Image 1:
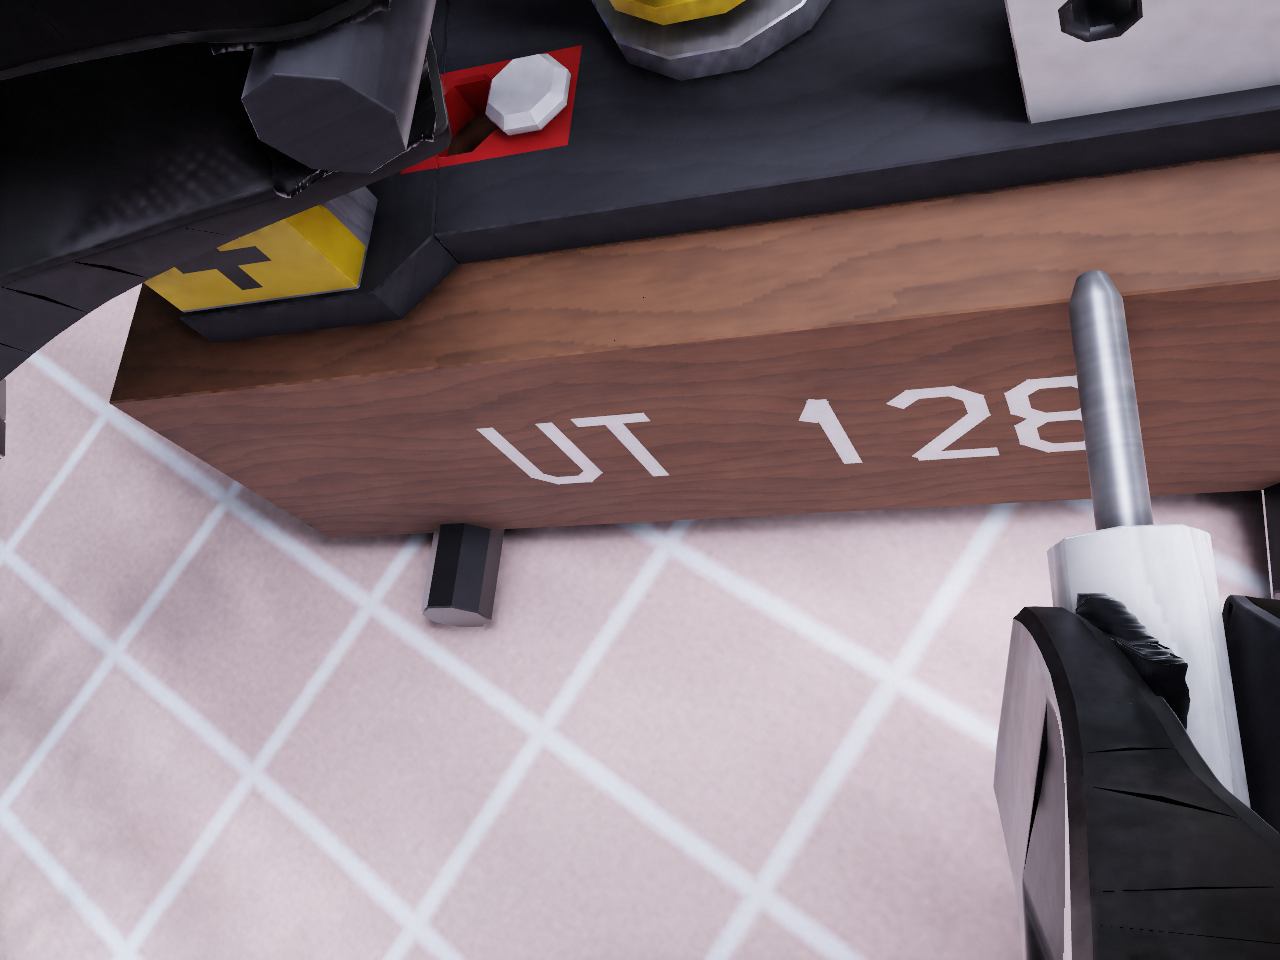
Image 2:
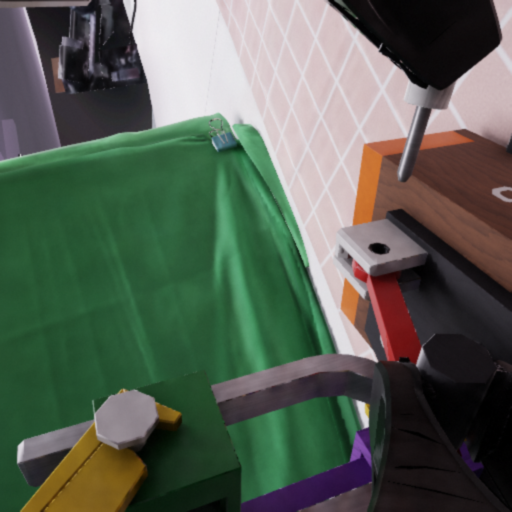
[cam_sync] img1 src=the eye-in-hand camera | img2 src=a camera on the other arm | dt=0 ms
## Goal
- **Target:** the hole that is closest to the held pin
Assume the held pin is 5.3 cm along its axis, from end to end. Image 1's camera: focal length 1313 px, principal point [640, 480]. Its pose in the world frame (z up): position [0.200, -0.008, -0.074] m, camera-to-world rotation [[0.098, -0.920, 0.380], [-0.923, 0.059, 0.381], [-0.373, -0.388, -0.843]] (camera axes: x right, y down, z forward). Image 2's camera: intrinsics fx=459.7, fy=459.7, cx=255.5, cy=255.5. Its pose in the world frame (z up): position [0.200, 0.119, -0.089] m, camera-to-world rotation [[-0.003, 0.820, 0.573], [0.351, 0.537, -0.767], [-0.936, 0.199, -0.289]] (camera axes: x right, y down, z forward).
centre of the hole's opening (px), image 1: [1100, 12]
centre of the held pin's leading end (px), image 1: [1091, 274]
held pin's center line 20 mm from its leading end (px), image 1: [1117, 475]
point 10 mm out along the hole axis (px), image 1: [1103, 91]
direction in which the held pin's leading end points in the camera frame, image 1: [-0.03, -0.97, 0.25]
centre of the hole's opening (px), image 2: [379, 248]
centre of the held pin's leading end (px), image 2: [401, 181]
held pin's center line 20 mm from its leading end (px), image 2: [419, 124]
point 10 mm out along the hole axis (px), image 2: [383, 226]
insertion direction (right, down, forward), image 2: [0.00, 0.82, 0.57]
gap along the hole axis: 29.2 mm
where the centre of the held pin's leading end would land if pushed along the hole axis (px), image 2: [388, 250]
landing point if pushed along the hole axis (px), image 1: [1082, 34]
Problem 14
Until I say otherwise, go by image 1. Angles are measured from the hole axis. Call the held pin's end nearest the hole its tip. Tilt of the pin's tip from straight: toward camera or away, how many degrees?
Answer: Toward, 10°
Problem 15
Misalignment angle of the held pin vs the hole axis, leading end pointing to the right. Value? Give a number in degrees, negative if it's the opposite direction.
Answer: -5
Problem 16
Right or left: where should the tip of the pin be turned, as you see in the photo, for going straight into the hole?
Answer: right
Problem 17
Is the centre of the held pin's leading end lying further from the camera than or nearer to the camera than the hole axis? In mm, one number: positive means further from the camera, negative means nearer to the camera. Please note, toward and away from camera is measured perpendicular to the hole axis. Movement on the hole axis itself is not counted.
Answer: 2.8
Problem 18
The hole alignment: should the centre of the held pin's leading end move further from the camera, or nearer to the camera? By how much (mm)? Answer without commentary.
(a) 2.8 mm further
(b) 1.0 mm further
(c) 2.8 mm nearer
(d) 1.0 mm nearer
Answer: c
